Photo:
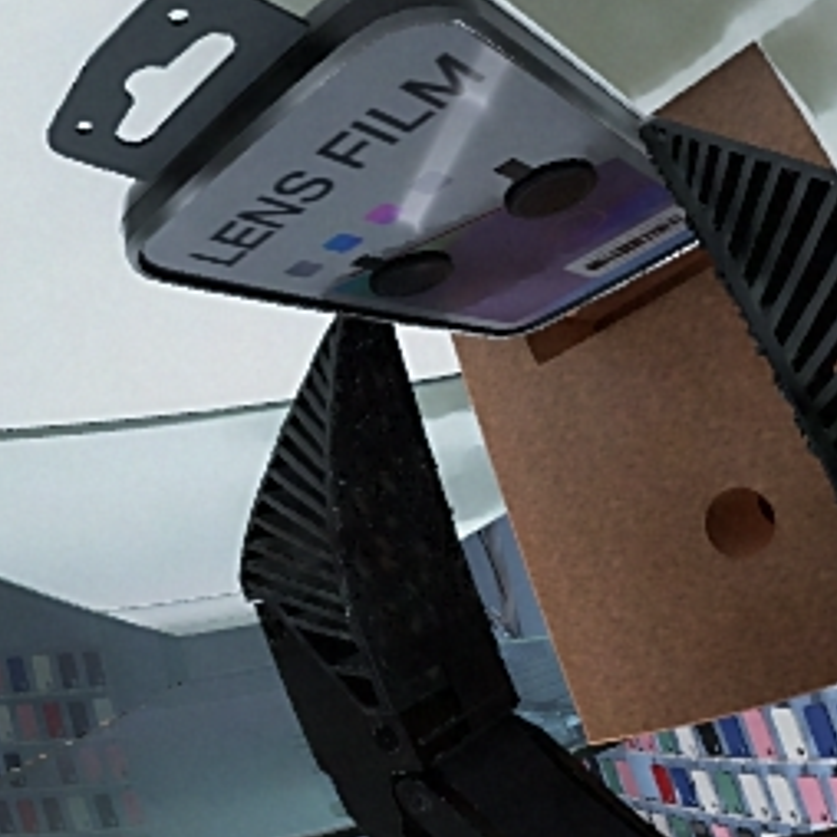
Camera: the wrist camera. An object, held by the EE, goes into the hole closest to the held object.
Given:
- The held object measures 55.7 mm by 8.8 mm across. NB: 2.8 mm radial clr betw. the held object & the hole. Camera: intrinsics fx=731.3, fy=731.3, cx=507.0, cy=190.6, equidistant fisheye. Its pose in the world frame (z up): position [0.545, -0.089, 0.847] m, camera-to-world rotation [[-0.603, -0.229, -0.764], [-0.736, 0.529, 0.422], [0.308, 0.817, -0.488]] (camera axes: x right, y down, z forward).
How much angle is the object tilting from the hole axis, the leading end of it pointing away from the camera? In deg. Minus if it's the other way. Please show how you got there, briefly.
Leading end at (616,267)
50 mm back along its center line: (466,213)
If it were straight, that would be at (448,216)
The difference has a component of 15.4 px toward the camera
At about 5.06 px/mm, that's 15.4 / 5.06 = 3.0 mm
Its rear end leans asin(3.0 / 50) = 3° that way, so its leading end points away from the camera
Answer: 3
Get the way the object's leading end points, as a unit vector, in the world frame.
[-1.00, 0.06, -0.03]
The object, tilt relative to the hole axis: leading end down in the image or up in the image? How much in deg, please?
down, 1 degree
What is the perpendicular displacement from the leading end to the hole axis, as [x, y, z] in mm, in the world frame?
[0.0, 0.1, 0.2]
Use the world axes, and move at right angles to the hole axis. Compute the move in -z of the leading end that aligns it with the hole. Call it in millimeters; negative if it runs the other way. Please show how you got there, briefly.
Move down in the image ≈ 0.2 mm, along [0.00, 0.69, 0.72]
Move away from the camera ≈ 0.0 mm, along [0.00, 0.72, -0.69]
z: 0.2 × 0.72 + 0.0 × -0.69 = 0.1 mm
Answer: -0.1
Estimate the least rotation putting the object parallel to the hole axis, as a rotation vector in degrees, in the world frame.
[0, 1, 3]
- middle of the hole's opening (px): (634,274)
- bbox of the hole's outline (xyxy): [519, 174, 769, 361]
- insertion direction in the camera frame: [0.60, 0.23, 0.76]
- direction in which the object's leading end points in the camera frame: [0.55, 0.24, 0.80]
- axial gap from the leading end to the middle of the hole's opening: 8.3 mm
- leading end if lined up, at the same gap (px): (615,268)
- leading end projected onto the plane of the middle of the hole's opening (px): (635,273)
